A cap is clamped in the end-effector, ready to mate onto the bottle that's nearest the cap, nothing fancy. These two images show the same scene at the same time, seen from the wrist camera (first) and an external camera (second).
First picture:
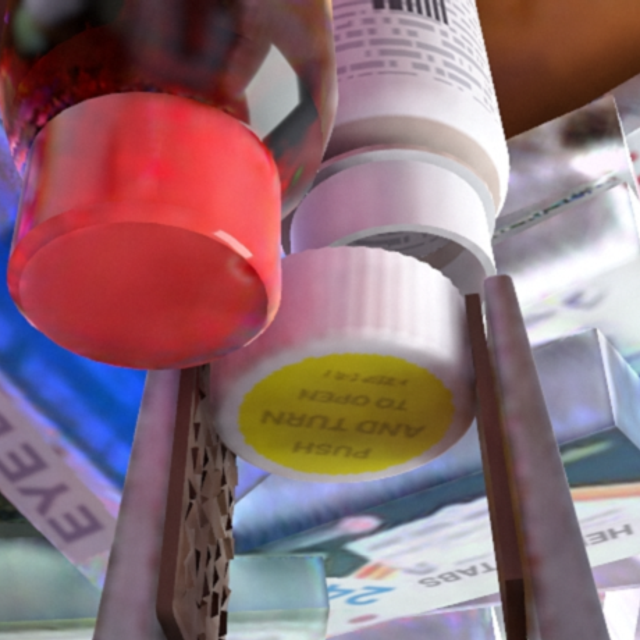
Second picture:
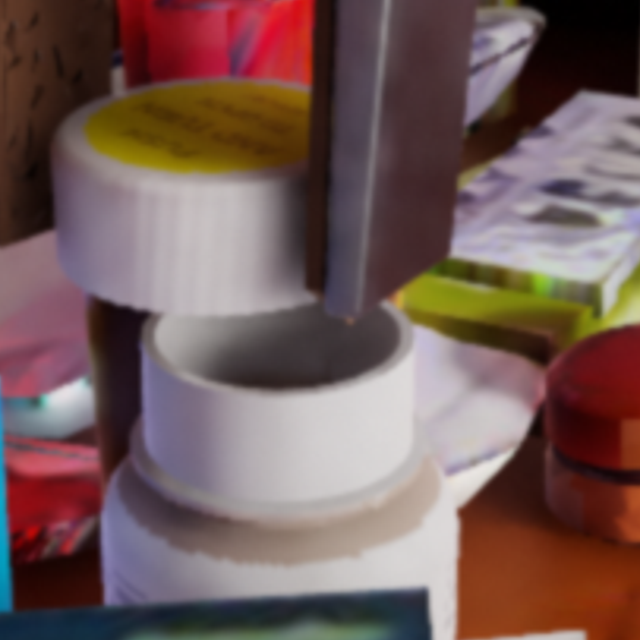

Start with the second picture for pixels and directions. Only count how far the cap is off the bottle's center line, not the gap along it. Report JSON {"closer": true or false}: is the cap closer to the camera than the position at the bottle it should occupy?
{"closer": false}
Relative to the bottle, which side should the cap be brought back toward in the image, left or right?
Right
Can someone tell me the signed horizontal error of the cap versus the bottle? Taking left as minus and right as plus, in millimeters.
-6.5 mm
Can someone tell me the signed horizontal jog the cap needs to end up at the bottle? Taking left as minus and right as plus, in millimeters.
+6.5 mm
